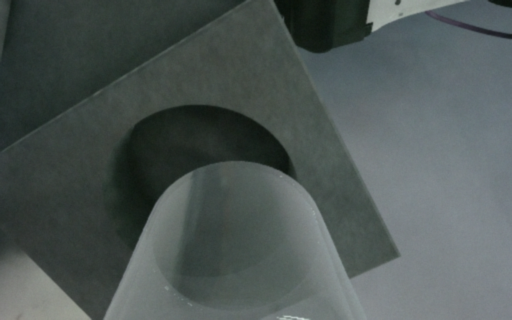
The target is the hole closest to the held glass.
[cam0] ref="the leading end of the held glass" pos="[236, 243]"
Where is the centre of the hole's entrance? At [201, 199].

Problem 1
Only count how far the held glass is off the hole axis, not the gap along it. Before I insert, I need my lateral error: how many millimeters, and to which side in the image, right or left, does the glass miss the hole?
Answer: 15 mm, right

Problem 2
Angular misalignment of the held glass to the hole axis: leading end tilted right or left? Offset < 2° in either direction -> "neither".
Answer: neither

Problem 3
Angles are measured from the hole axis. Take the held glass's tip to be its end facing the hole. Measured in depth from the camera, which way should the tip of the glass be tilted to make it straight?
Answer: Toward the camera

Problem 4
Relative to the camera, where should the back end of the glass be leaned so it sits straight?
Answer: Away from the camera

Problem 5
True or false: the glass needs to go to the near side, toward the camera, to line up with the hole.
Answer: True
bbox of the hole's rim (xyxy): [102, 104, 299, 277]
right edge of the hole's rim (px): [297, 208]
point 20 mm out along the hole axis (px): [195, 229]
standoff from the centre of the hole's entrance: 5 mm
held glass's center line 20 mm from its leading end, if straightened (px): [235, 279]
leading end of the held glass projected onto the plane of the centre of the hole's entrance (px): [236, 236]
